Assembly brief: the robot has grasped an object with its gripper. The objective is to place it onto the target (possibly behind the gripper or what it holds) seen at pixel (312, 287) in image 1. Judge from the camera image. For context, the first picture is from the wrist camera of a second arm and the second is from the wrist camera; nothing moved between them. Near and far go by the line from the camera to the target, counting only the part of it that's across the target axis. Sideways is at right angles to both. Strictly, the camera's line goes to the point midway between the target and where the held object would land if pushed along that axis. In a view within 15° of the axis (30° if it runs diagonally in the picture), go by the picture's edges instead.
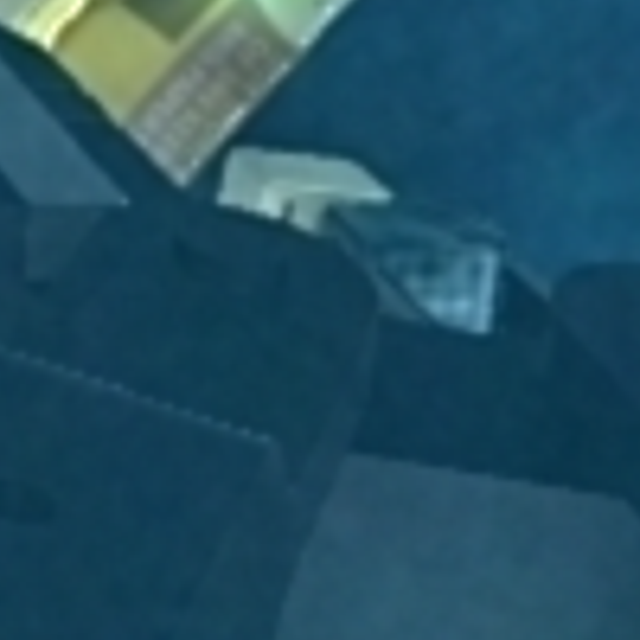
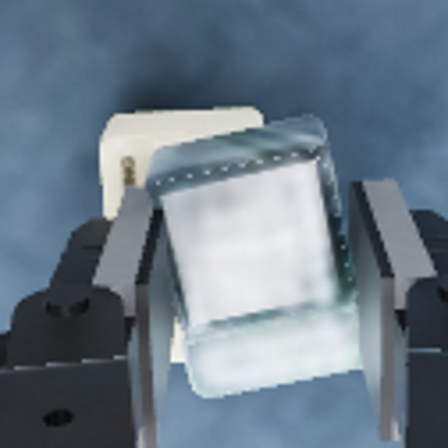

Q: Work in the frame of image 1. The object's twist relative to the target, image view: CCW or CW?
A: CCW
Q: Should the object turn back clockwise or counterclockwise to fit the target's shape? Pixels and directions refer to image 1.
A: clockwise
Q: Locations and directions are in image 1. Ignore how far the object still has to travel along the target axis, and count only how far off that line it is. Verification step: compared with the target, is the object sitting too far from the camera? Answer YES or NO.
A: YES
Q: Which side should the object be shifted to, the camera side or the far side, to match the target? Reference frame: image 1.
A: The camera side, 7.0 mm.
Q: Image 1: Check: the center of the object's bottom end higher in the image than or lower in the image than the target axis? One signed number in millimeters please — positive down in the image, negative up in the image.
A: -10.1
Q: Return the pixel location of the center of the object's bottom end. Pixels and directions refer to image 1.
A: (384,282)
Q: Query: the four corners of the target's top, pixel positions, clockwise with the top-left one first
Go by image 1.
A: (271,184), (401,199), (353,387), (225,373)
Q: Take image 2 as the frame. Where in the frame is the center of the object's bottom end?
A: (259,233)
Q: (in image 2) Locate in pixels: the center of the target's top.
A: (187,254)
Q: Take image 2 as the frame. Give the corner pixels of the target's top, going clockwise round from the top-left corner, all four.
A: (98,140), (262,133), (271,360), (117,368)
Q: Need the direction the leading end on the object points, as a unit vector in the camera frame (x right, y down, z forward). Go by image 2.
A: [-0.02, -0.27, 0.96]
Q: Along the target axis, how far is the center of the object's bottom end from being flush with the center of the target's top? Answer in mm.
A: 2.7 mm
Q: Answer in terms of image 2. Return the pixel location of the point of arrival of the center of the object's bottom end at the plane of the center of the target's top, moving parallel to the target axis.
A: (258,227)
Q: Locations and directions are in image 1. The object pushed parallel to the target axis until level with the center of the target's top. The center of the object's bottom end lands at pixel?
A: (376,274)
